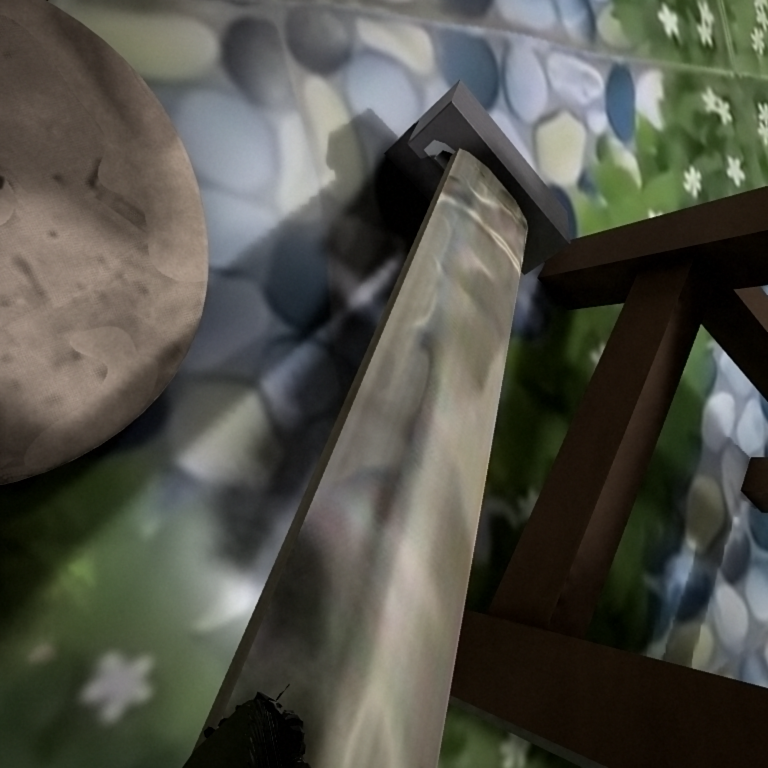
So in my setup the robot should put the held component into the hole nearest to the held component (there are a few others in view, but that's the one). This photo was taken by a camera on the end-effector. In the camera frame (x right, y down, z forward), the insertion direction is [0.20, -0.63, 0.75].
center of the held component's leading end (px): (494, 190)
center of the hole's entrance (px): (477, 191)
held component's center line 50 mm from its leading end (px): (478, 248)
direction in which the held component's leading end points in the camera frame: [0.25, -0.66, 0.71]
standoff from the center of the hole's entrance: 0.0073 m
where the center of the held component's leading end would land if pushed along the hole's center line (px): (494, 184)

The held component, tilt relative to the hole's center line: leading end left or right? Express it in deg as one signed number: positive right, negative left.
3

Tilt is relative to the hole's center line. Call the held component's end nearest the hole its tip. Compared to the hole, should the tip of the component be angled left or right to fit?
Left.

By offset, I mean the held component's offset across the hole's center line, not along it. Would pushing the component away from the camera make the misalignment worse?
No

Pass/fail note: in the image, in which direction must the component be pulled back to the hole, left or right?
Left

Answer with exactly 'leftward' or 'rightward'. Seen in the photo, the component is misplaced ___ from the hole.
rightward

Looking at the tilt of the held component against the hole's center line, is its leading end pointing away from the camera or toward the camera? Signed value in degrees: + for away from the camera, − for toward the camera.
-3
